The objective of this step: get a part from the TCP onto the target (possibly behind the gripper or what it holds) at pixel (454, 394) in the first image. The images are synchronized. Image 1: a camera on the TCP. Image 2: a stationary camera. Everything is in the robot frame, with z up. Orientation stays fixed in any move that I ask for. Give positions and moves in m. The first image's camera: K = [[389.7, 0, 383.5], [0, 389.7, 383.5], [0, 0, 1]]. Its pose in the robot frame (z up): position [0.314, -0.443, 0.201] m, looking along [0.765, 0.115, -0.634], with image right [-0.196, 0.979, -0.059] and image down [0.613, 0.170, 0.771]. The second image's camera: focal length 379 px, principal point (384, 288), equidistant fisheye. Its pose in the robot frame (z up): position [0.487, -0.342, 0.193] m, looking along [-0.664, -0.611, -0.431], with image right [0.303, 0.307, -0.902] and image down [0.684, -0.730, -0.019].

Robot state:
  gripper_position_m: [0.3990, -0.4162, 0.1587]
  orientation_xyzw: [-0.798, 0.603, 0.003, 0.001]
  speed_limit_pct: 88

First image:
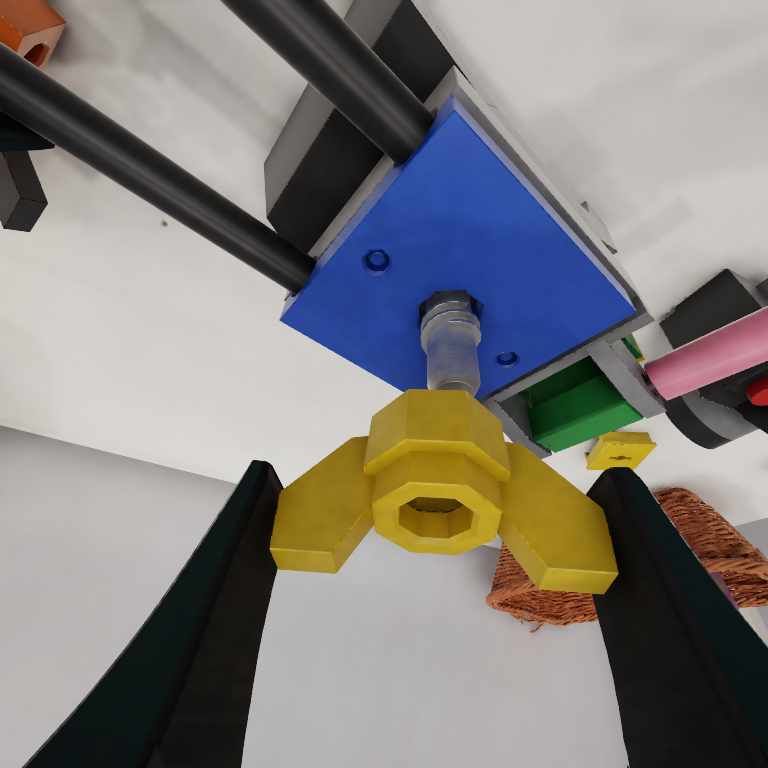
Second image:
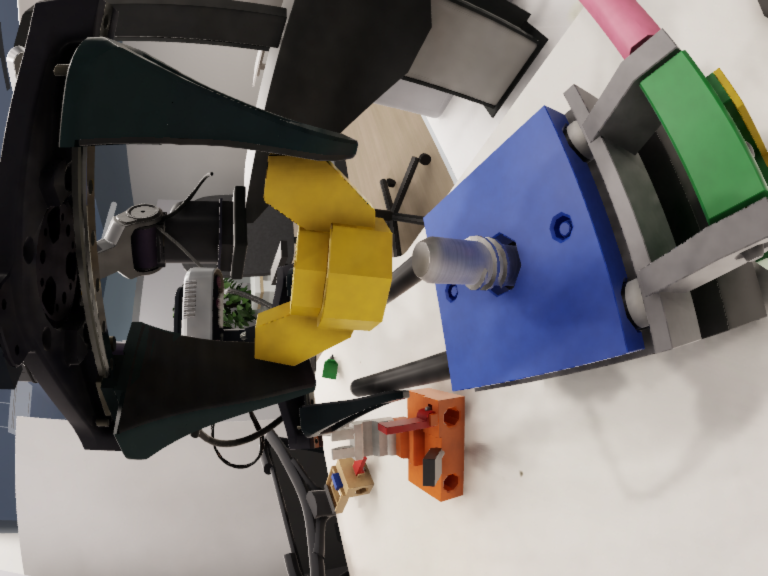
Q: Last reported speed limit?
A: 88%
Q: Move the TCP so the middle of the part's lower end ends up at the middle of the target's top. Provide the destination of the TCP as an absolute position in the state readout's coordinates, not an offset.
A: [0.3970, -0.4102, 0.1447]
